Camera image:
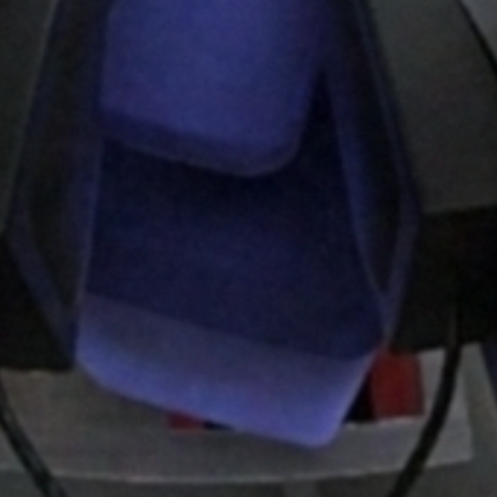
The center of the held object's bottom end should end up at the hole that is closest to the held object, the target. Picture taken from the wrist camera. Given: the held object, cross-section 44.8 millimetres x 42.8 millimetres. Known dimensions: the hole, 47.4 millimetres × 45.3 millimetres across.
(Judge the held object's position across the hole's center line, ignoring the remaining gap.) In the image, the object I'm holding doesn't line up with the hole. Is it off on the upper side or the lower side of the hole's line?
lower

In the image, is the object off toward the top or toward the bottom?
Bottom

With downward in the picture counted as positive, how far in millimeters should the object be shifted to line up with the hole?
-1 mm

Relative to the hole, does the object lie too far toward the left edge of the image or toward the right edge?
It lies too far toward the left edge.

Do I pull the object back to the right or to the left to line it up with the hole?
right

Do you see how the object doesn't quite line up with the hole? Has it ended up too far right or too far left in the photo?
It's ended up too far left.

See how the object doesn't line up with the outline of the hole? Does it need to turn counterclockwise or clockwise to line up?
counterclockwise

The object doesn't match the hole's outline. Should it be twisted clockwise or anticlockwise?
anticlockwise

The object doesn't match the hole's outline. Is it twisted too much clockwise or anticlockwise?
clockwise

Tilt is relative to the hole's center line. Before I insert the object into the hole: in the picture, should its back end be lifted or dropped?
Dropped

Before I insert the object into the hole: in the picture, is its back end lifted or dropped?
Lifted

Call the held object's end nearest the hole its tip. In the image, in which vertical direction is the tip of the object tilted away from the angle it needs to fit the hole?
Down
